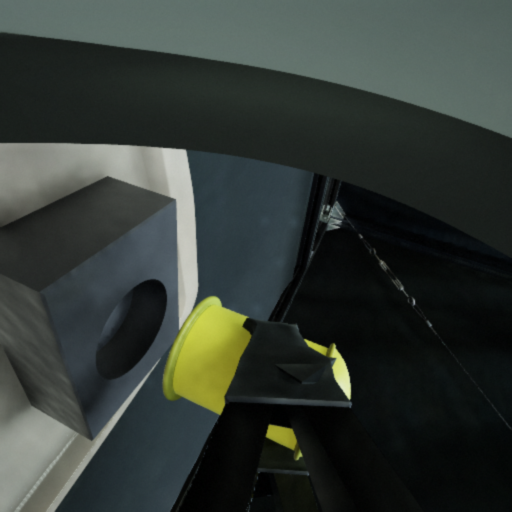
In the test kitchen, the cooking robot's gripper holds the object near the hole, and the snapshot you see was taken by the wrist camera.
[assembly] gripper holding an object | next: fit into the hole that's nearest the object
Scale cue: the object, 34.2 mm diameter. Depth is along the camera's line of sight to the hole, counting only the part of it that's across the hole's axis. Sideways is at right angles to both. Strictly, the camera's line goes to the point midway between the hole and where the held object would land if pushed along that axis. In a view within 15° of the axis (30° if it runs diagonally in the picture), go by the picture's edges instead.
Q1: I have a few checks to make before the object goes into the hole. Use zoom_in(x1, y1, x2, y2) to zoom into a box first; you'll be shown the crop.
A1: zoom_in(80, 210, 310, 440)
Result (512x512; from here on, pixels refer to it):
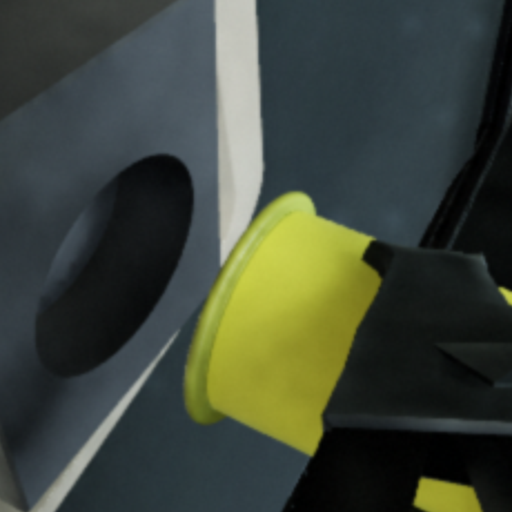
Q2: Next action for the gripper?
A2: Shift the object 3 mm down in the image. Then push it straight in.
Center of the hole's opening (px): (124, 263)
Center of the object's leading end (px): (252, 302)
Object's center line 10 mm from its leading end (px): (314, 329)
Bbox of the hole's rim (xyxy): [35, 154, 193, 376]
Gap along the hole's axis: 21 mm
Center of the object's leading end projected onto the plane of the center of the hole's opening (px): (131, 247)
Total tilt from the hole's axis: 1.3°
